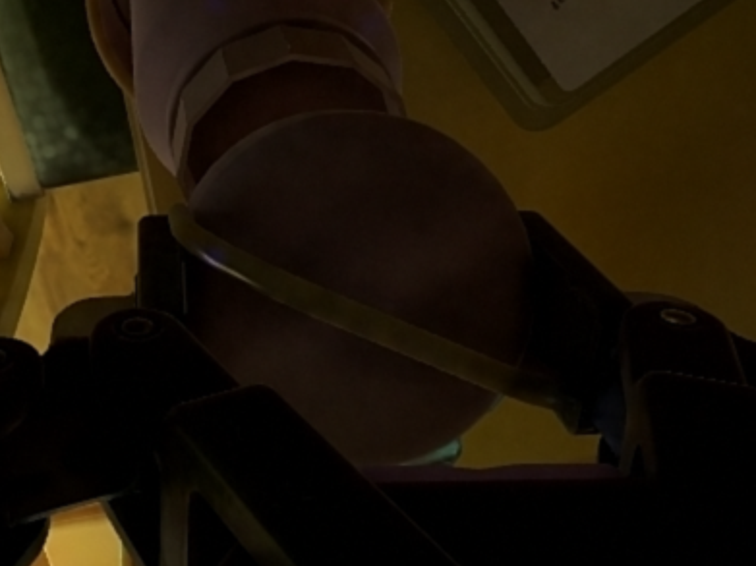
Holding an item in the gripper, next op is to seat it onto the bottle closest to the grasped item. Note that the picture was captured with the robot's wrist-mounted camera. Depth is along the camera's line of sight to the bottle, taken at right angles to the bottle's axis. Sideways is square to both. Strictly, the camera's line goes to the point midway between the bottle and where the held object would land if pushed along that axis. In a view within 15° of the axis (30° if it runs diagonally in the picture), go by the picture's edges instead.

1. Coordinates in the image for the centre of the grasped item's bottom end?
(334, 274)

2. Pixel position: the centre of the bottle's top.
(296, 165)

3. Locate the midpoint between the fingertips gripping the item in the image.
(329, 250)

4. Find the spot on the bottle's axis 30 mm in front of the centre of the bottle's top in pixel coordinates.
(324, 241)

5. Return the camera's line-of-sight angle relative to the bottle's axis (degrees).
31

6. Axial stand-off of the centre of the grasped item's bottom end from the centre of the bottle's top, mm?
41.1 mm

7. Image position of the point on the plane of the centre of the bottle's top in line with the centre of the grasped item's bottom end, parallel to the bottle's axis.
(294, 164)

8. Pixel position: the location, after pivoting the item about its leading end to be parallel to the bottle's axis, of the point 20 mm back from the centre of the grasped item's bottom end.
(361, 347)

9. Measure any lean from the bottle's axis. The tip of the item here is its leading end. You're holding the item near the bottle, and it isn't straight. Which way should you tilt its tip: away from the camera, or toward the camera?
toward

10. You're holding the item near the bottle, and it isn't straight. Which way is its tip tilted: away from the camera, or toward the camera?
away

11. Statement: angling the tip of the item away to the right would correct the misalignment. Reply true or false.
true

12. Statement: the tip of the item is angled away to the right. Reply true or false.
false
